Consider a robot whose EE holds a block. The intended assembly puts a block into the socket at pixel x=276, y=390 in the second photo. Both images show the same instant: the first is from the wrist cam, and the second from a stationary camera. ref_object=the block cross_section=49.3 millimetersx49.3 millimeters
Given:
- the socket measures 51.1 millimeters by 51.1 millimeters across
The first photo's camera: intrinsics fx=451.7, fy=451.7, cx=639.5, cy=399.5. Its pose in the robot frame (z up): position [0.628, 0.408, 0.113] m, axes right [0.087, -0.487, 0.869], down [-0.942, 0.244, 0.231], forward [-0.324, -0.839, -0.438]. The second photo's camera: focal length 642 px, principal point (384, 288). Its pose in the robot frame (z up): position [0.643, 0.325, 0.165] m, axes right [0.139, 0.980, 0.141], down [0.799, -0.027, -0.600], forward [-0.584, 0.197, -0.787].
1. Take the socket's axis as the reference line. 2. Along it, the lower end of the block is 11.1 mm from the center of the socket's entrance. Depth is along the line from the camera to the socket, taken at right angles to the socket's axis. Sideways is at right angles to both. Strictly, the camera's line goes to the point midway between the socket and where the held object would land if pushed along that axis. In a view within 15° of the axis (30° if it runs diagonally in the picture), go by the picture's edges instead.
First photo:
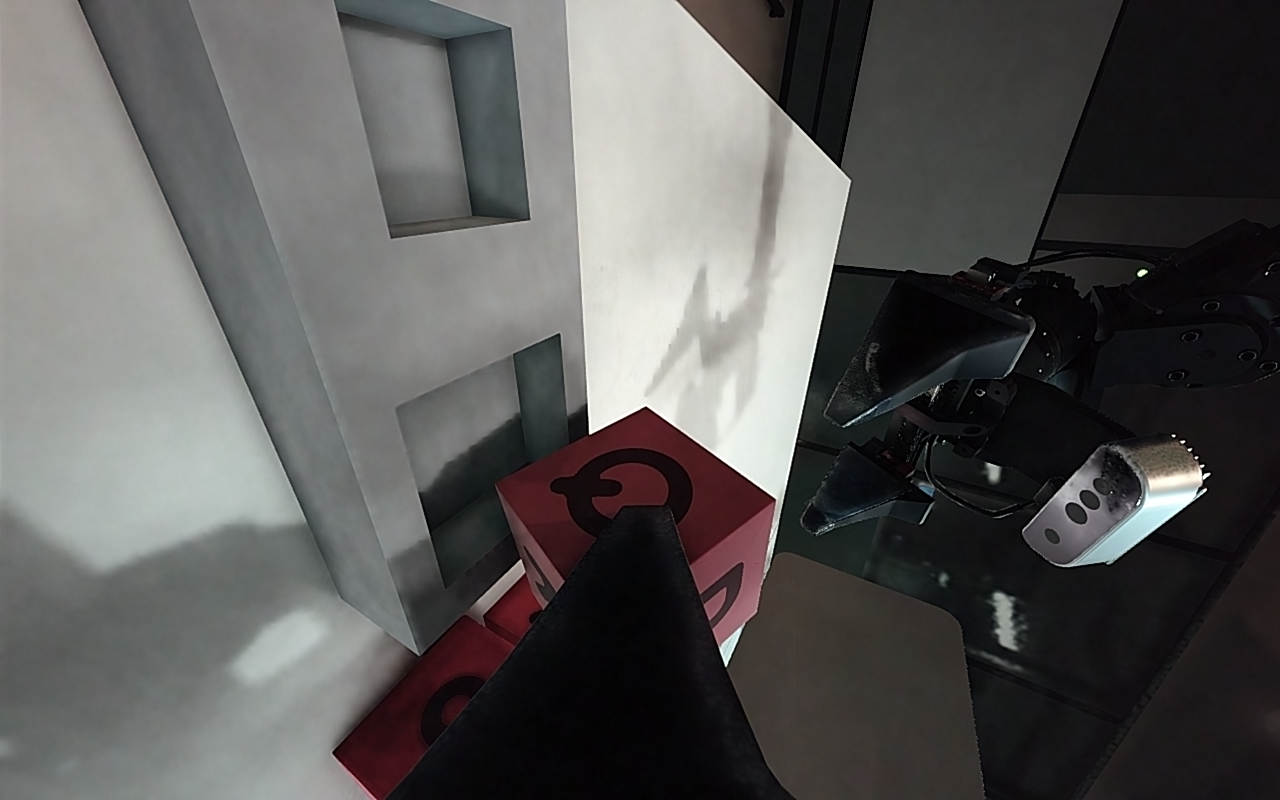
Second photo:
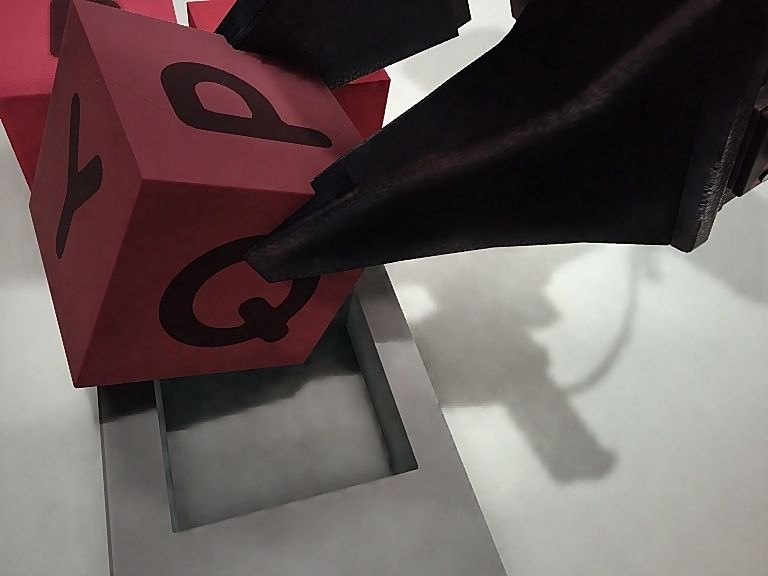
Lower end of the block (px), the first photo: (587, 500)
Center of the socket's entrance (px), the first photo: (506, 452)
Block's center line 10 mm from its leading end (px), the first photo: (605, 519)
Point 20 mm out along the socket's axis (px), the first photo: (567, 475)
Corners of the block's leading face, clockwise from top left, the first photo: (493, 482), (646, 404), (652, 512), (531, 591)
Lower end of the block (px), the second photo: (169, 286)
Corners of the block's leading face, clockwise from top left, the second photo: (27, 206), (233, 217), (304, 364), (73, 390)
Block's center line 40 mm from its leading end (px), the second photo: (228, 143)
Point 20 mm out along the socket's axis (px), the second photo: (277, 342)
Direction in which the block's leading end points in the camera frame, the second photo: [-0.47, 0.68, 0.57]
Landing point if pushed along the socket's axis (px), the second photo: (175, 315)
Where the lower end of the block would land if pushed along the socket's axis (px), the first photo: (559, 488)
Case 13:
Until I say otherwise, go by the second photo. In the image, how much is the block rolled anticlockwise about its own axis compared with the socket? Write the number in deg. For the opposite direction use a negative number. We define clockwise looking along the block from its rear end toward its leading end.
9
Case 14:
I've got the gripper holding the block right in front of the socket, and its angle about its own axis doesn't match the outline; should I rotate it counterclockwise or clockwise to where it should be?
Rotate it 9° clockwise.
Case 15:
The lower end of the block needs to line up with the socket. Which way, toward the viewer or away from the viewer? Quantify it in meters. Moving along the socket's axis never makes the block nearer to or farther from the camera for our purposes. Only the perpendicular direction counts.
Toward, 0.024 m
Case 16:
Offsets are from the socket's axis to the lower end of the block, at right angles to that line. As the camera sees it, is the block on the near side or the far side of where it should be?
the far side
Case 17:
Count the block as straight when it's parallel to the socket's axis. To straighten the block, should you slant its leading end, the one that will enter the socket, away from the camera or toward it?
away
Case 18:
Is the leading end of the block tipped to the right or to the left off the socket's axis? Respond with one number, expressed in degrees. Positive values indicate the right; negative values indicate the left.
-22
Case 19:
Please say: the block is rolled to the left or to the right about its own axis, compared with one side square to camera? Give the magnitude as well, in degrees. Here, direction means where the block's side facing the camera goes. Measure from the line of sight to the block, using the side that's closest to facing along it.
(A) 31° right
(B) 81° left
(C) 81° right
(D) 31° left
A
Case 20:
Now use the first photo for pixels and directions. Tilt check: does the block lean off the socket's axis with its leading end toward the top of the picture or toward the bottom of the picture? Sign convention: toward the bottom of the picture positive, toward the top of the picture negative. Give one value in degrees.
-19
